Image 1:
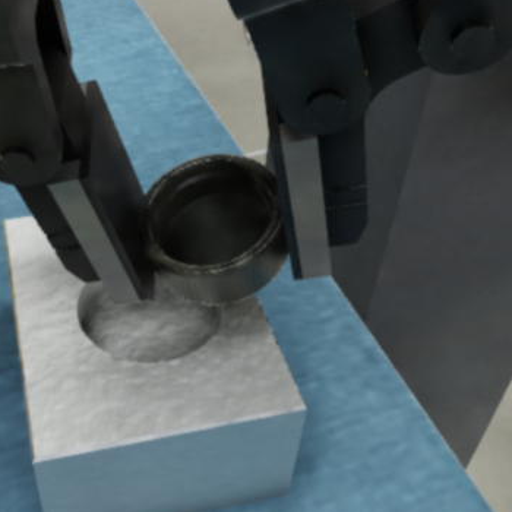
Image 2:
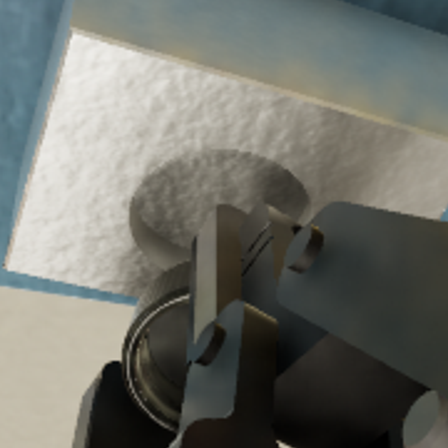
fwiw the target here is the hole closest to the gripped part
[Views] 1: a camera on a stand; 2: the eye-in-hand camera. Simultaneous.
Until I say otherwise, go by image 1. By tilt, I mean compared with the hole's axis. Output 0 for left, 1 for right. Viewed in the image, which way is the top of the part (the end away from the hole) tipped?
0

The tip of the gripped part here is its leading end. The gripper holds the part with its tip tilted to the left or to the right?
The tip is tilted to the right.

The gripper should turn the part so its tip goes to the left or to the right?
So the tip goes to the left.

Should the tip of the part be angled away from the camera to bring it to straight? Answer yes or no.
no

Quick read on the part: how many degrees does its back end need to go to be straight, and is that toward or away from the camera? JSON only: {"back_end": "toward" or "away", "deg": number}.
{"back_end": "away", "deg": 13}

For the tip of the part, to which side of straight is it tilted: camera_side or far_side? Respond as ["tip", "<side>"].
["tip", "far_side"]

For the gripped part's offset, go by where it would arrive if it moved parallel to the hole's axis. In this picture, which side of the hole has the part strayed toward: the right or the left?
It has strayed toward the right.

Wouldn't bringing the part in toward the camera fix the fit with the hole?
Yes

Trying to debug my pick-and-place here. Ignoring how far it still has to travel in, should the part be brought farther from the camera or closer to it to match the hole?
Closer

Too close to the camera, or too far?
Too far.
